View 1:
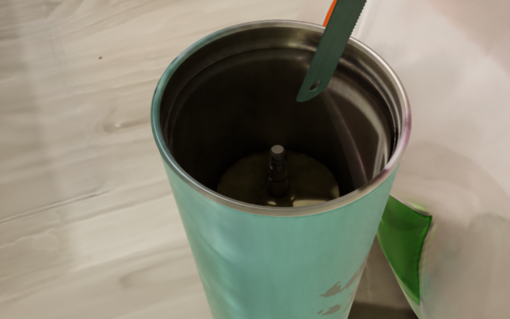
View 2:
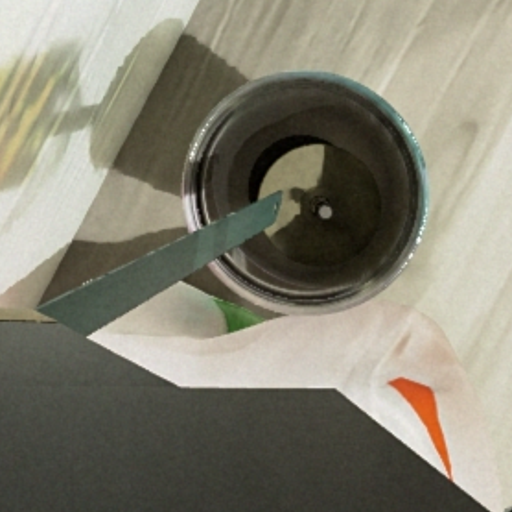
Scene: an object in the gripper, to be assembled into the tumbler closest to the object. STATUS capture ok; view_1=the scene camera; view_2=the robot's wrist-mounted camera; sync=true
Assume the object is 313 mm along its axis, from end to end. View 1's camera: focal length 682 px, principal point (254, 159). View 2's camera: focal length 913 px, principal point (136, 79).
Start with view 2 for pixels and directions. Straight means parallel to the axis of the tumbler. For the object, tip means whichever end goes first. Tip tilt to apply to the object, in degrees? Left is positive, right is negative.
+11°
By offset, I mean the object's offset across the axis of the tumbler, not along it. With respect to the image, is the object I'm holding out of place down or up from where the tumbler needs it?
down
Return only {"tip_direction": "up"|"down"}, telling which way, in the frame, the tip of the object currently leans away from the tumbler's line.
{"tip_direction": "up"}
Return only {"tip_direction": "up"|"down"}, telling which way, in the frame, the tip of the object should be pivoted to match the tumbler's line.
{"tip_direction": "down"}
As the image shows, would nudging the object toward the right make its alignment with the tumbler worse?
No
